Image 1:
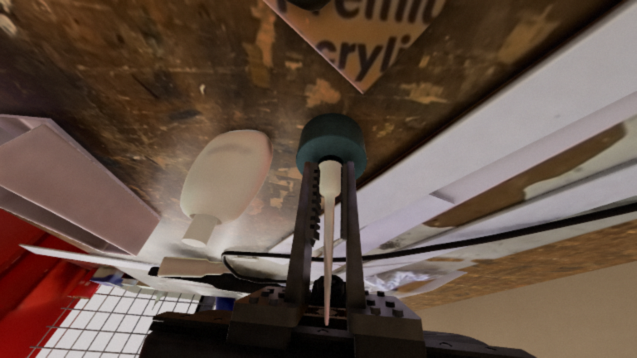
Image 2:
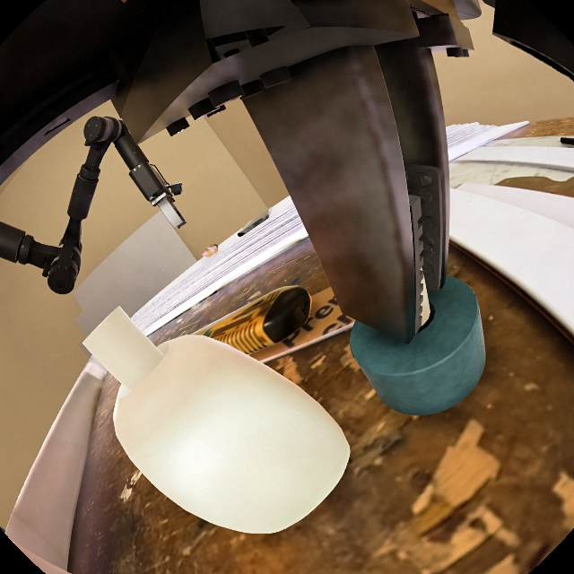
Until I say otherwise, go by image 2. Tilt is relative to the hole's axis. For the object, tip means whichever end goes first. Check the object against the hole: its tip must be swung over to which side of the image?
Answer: Right
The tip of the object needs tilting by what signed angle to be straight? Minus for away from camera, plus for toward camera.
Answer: +10°
